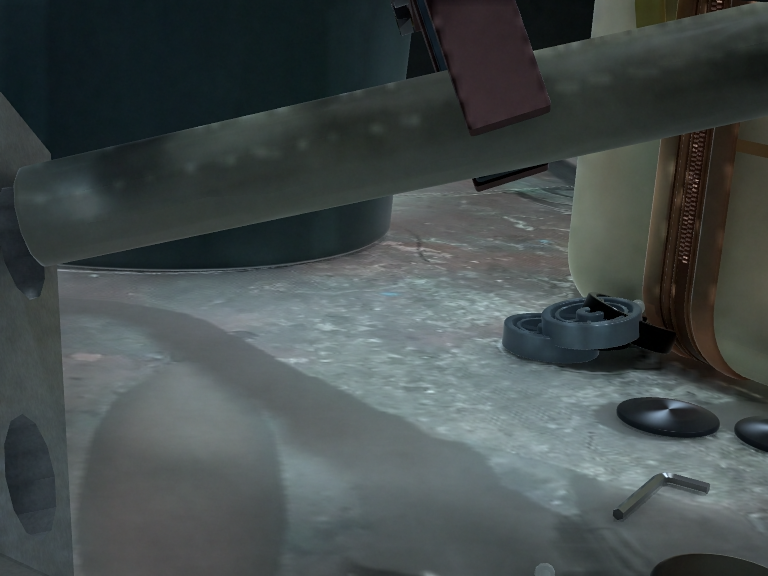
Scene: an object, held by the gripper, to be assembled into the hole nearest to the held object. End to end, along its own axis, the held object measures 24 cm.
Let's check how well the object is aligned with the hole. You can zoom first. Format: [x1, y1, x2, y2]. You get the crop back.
[0, 0, 440, 440]
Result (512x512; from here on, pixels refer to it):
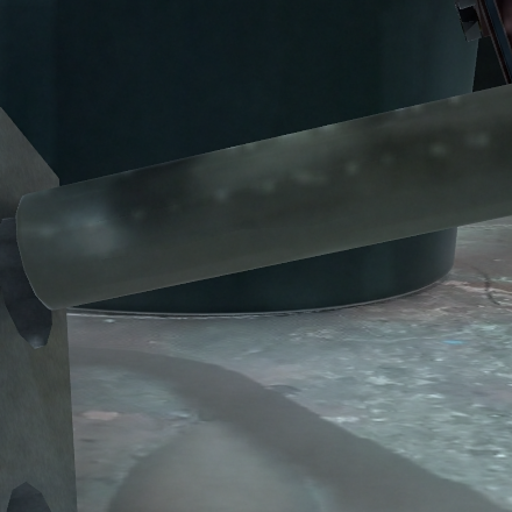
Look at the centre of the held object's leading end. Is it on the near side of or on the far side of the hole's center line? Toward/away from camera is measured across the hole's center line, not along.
far side
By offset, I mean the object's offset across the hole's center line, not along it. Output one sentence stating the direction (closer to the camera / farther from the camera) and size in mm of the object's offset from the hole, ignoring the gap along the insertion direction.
The object is 2 mm farther from the camera.
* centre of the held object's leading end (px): (36, 253)
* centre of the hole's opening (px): (24, 282)
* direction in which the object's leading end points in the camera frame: [-0.98, 0.21, 0.08]
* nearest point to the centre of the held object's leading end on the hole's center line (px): (39, 279)
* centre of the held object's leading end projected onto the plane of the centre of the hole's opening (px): (22, 256)
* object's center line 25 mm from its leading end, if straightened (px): (140, 230)
